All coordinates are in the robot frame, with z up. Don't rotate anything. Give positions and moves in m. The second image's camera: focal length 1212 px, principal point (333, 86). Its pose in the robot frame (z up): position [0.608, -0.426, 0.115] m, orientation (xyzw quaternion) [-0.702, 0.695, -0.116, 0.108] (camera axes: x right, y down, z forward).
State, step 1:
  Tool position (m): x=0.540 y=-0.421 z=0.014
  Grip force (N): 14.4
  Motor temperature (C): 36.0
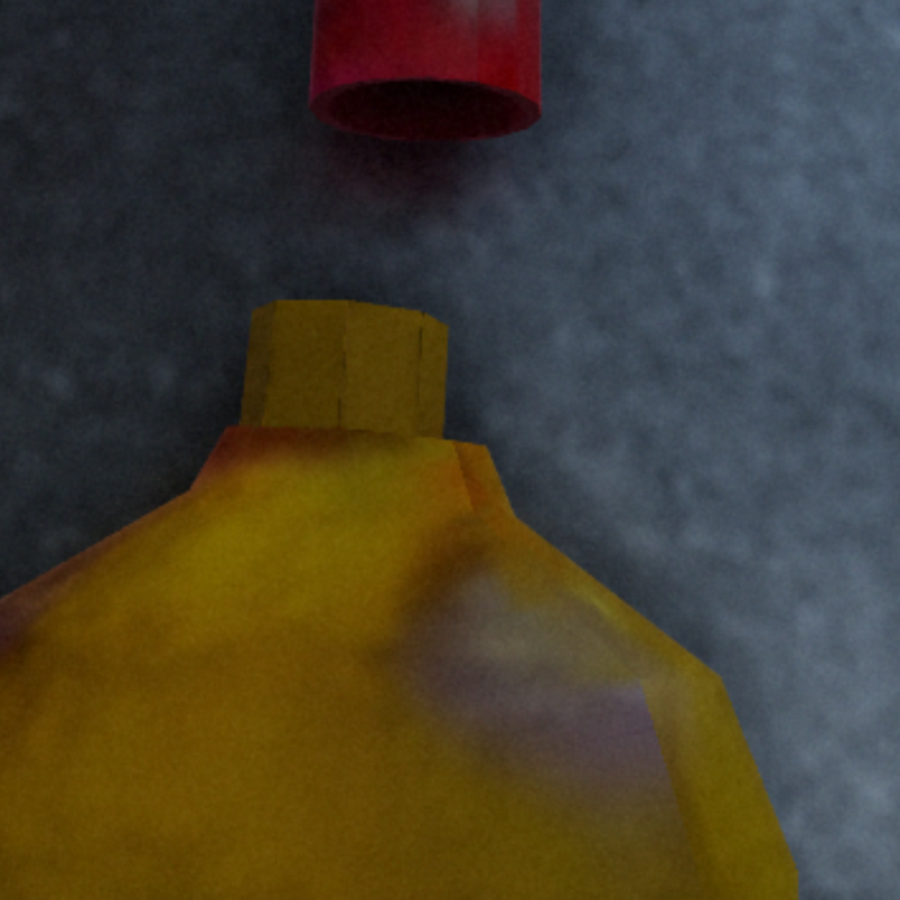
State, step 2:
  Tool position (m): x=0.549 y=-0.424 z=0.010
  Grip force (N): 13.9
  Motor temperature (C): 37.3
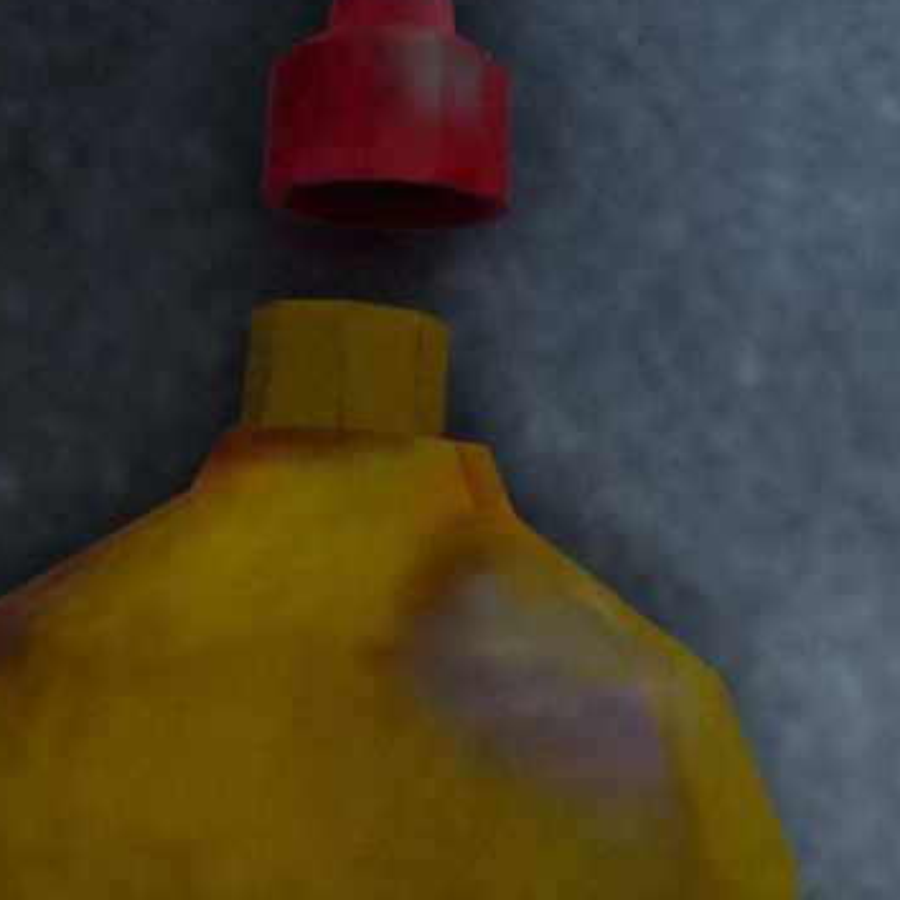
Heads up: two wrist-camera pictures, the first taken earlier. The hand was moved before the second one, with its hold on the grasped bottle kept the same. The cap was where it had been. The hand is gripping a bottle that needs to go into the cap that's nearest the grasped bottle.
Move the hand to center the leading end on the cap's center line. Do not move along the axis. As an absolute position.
x=0.549 y=-0.426 z=0.010
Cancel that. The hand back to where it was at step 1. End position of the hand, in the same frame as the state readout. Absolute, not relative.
x=0.540 y=-0.421 z=0.014
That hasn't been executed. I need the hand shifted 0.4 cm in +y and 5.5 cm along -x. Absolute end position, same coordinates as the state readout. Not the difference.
x=0.494 y=-0.420 z=0.010
